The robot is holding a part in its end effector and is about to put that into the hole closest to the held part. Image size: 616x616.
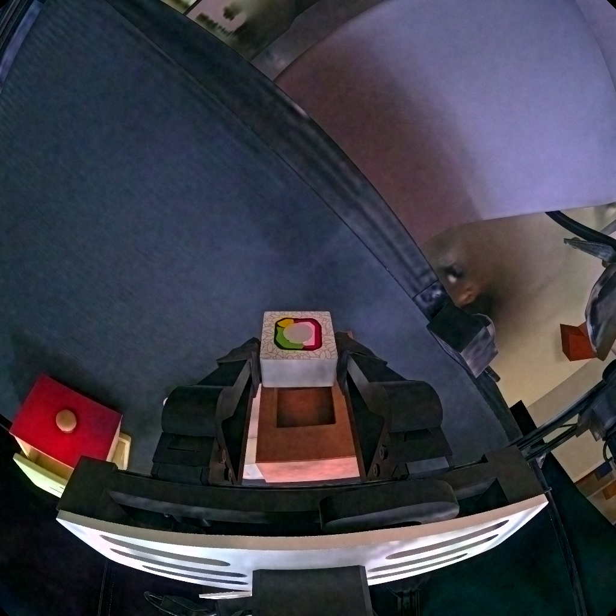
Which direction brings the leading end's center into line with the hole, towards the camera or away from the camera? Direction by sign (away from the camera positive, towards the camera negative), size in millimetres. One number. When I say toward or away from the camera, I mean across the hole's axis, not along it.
-3
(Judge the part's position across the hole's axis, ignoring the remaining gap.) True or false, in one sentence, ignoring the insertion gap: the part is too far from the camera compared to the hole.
True, it is too far from the camera.
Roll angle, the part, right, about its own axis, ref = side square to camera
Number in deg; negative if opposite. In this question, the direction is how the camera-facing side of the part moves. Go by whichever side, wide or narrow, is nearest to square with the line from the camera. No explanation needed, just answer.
2
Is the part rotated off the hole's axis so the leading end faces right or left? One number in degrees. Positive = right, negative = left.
-7
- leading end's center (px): (297, 361)
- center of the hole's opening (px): (303, 400)
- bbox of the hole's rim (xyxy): [272, 375, 336, 428]
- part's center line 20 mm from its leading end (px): (297, 335)
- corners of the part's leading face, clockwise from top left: (266, 339), (326, 339), (333, 387), (262, 387)
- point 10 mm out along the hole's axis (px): (301, 391)
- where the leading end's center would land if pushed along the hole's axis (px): (302, 397)
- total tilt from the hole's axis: 7 degrees
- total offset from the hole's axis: 3 mm
